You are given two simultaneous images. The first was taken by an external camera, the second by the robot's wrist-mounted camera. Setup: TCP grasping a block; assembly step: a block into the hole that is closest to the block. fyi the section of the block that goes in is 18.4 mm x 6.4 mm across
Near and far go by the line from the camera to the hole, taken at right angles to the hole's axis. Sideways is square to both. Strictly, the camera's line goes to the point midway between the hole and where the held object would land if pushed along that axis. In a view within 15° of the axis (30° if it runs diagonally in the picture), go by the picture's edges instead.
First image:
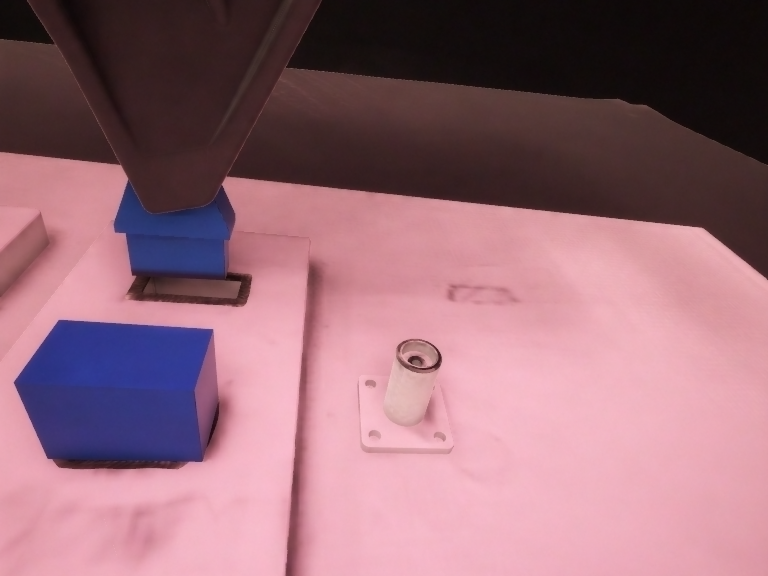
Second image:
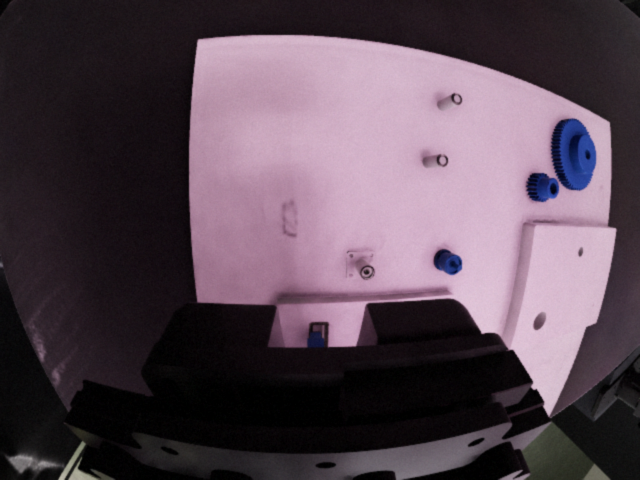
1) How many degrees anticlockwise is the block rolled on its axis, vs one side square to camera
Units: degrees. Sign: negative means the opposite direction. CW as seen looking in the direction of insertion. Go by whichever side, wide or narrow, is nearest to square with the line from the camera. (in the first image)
-13.7
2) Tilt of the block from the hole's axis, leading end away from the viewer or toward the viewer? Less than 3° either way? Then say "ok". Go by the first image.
Toward
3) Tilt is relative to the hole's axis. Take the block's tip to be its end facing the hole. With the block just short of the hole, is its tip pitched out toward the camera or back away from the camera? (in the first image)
Out toward the camera
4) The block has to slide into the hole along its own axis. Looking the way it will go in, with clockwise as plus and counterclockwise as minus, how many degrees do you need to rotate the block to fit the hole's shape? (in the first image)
+2.6°
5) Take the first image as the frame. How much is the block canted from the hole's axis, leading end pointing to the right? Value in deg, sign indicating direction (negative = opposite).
-1.3
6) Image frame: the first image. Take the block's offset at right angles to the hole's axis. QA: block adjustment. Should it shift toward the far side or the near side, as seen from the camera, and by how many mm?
Near side, 2.5 mm
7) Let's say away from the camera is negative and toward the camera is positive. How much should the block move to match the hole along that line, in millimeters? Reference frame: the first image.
+2.5 mm
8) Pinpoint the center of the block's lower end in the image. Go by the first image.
(182, 270)
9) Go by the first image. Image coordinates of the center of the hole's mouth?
(193, 285)
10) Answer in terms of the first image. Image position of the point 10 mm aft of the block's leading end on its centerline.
(179, 228)
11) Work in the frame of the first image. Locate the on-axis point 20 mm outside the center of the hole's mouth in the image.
(185, 201)
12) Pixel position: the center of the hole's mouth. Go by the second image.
(318, 338)
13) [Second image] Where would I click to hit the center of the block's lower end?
(315, 344)
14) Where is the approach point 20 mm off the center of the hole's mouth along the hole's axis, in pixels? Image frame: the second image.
(322, 356)
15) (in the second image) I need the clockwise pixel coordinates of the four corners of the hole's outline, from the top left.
(312, 325), (324, 324), (324, 351), (312, 352)
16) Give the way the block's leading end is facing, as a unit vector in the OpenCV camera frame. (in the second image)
[-0.03, -0.19, 0.98]
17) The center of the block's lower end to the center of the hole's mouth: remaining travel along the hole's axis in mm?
2.4 mm
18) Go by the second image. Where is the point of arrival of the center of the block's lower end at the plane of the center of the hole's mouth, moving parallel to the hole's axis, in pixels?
(315, 342)
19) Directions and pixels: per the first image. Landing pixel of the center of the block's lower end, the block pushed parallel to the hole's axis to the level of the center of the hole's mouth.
(183, 279)
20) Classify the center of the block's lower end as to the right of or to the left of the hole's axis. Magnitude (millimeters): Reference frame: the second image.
Left, 2.3 mm
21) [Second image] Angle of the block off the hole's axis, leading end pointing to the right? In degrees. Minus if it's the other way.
+4.8
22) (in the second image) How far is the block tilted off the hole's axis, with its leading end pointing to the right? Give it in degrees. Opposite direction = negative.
+4.8
